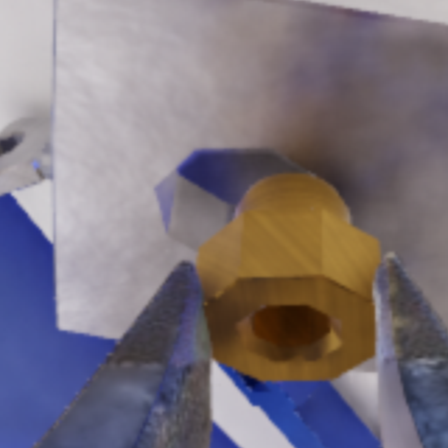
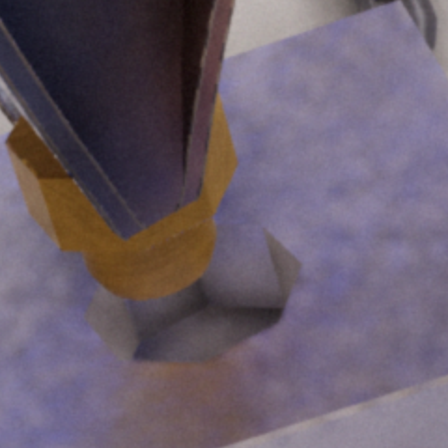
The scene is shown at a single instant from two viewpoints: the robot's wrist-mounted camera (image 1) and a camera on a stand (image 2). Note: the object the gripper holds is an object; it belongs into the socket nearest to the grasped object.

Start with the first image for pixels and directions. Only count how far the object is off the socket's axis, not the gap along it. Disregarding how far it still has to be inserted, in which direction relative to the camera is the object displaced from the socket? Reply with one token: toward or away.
toward
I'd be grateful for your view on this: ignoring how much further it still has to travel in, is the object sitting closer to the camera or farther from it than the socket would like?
closer
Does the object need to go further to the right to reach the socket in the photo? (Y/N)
N
